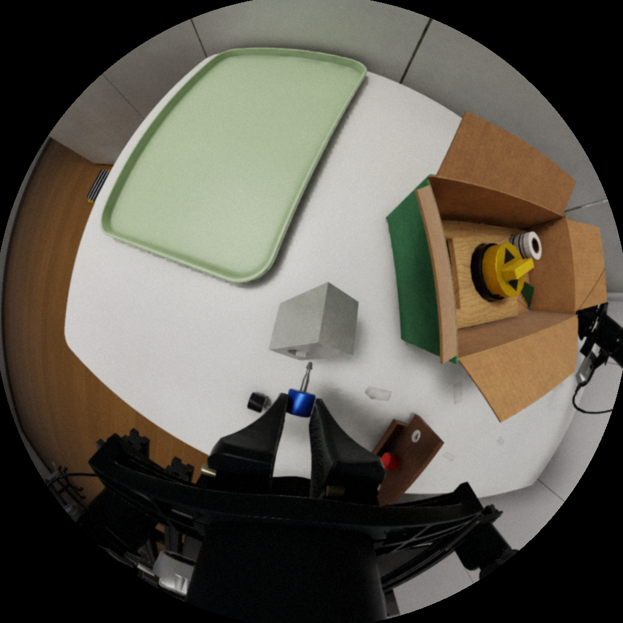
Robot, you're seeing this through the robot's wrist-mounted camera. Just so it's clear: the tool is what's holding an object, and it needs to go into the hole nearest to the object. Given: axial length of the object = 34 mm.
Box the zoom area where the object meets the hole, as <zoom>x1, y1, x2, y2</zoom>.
<zoom>280, 300, 390, 410</zoom>
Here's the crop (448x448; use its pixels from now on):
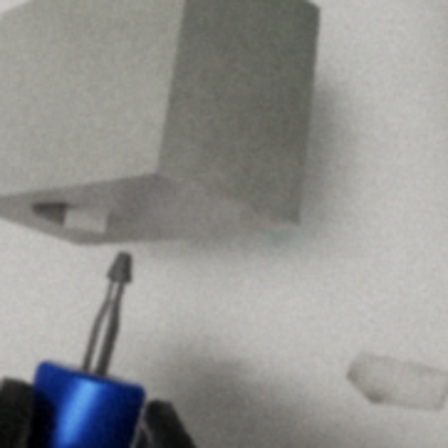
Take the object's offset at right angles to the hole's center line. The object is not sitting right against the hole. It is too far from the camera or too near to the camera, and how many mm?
Too far from the camera, by 4 mm.
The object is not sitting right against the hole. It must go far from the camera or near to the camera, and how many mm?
Near to the camera, by 4 mm.
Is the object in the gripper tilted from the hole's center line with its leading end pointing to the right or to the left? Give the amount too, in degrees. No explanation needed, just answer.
4 degrees right
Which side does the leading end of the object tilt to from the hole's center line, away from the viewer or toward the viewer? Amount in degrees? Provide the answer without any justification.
6 degrees toward
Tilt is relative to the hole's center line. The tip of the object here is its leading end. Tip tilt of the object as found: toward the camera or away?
As found, the tip is tilted 6° toward the camera.
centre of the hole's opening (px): (84, 218)
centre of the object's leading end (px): (125, 252)
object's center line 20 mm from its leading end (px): (92, 375)
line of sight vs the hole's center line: 78 degrees
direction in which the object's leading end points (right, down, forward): [0.25, -0.92, 0.30]
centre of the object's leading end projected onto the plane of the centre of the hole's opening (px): (129, 232)
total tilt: 8 degrees
